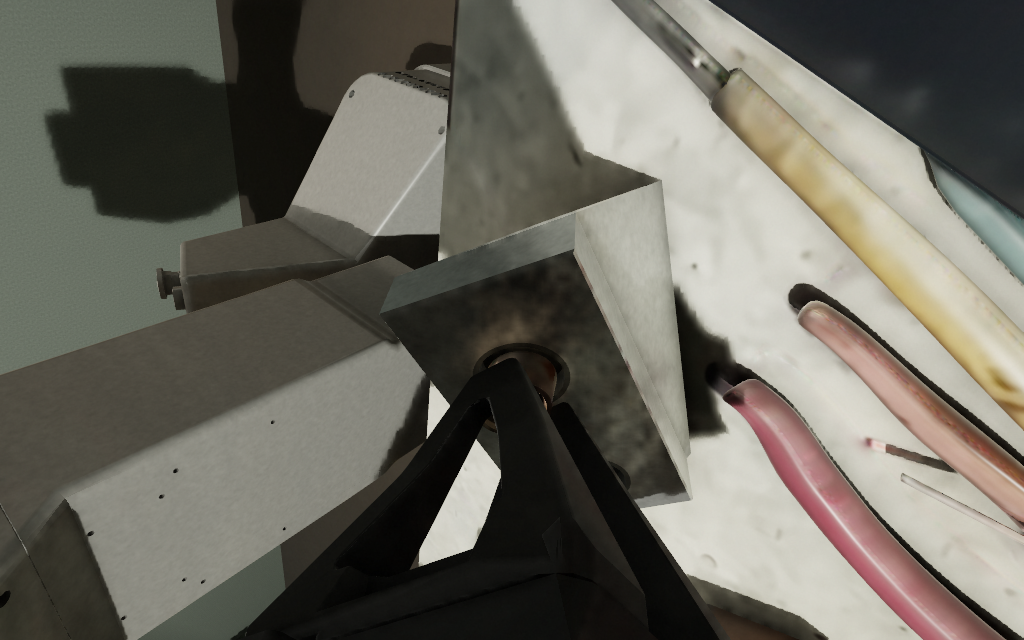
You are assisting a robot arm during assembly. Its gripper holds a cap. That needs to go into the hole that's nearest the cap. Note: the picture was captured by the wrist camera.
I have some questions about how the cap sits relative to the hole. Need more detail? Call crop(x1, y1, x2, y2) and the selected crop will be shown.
crop(450, 310, 600, 460)
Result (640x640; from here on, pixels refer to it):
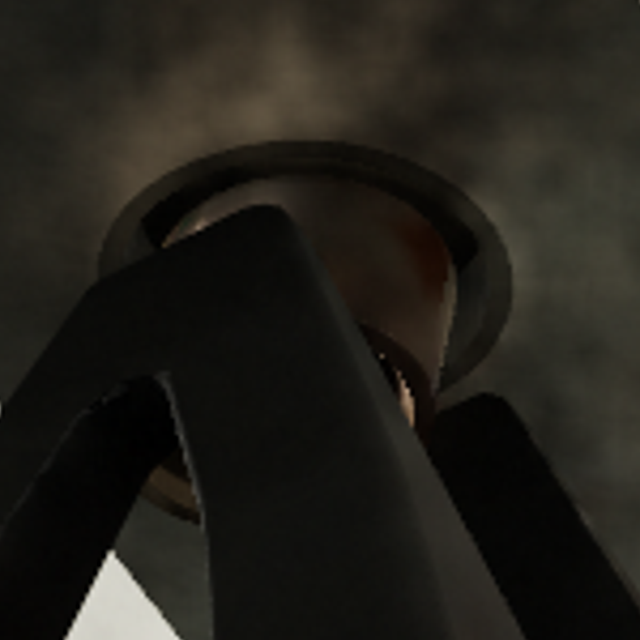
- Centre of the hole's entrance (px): (302, 289)
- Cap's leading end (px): (303, 279)
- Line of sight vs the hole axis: 46°
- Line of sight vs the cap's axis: 46°
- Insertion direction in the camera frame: [0.10, -0.65, 0.76]
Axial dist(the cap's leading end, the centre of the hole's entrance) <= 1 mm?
Yes
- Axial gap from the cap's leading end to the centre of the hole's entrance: 1 mm
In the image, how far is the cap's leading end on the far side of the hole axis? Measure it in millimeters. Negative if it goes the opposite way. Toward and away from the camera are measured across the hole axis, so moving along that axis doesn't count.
-2
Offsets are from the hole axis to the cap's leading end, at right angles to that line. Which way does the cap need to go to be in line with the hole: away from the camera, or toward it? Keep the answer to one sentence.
It needs to go away from the camera.
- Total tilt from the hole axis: 1°
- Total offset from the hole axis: 2 mm
